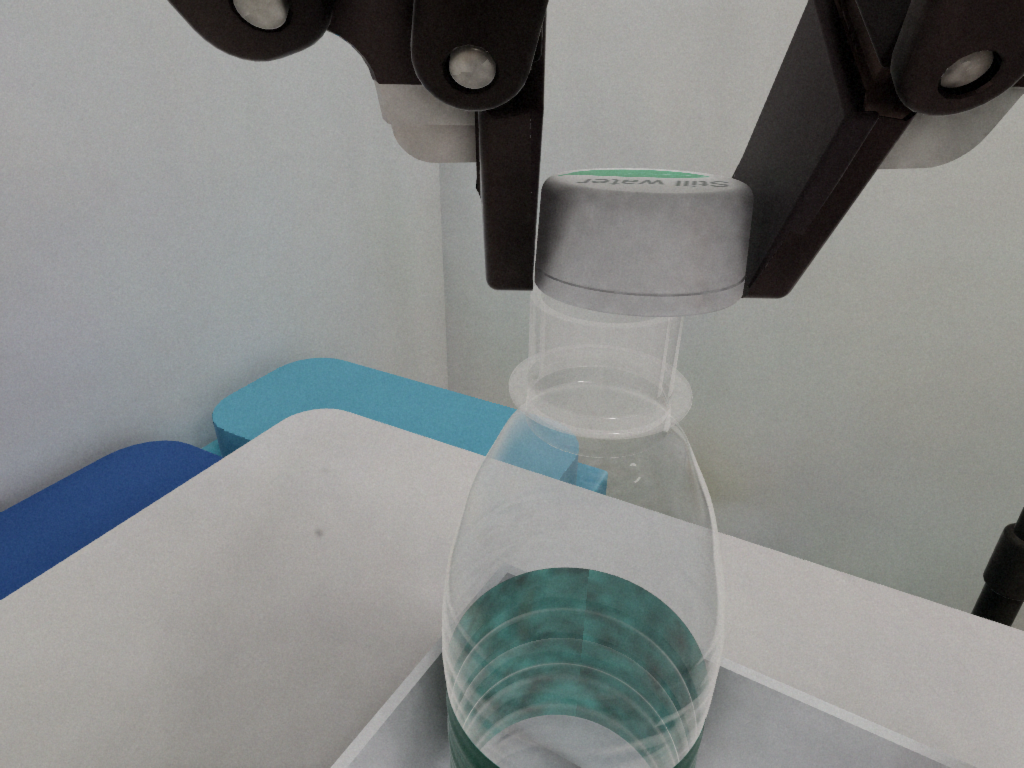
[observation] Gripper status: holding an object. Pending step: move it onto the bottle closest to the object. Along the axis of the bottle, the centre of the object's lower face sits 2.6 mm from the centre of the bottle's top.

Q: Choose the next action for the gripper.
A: Swing the object's top 5 degrees toward the camera, pivoting on its lower end. Move the object 4.5 mm left and 1.1 mm away from the camera. Then guide it straight on.
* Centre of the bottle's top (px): (607, 295)
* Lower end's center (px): (636, 284)
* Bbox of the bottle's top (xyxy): [529, 269, 686, 327]
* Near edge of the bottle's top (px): (602, 326)
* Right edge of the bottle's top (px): (686, 301)
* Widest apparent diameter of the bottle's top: 157 px
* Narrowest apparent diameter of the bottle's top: 57 px
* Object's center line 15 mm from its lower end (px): (645, 188)
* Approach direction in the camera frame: [-0.01, 0.87, 0.49]
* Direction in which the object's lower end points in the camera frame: [-0.02, 0.91, 0.42]
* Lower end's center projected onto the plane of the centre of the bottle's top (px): (634, 299)
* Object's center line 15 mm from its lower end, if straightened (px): (646, 189)
